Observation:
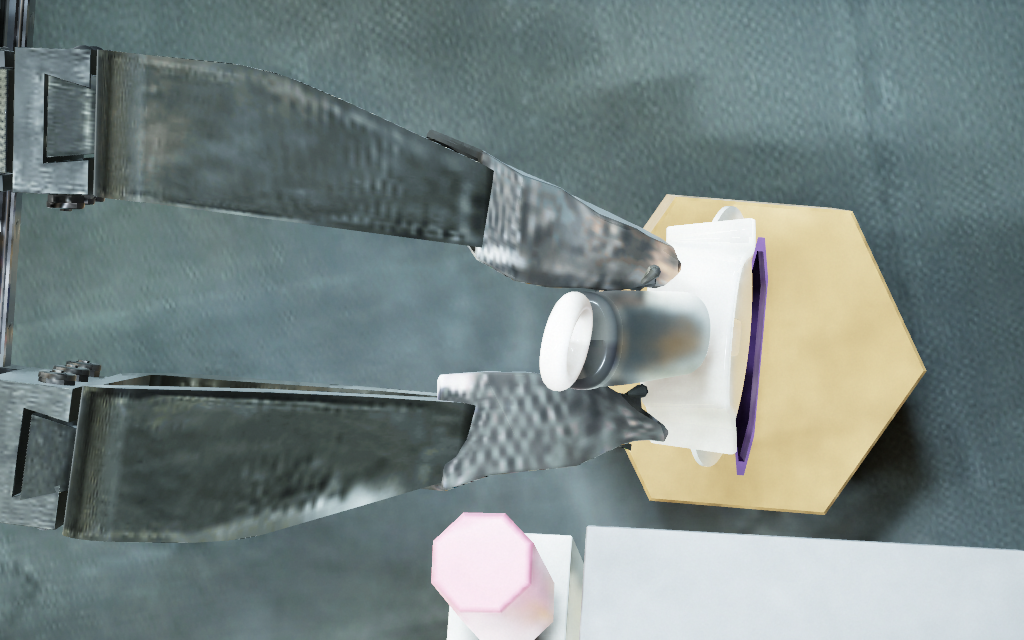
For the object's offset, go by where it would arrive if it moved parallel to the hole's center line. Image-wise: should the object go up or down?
Down
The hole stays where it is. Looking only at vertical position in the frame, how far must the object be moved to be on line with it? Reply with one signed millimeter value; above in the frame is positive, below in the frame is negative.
-4.9 mm
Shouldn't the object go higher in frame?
No
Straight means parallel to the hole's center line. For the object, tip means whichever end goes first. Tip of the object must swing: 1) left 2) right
1
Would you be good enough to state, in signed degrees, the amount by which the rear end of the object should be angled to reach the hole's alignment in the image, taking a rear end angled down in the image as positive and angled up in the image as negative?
+3°
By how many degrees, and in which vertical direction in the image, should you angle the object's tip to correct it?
3° up
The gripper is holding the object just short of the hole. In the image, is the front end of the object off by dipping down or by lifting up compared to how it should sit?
down
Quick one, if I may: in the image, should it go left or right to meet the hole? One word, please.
right
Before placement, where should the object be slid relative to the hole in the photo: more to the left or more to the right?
It should be slid more to the right.
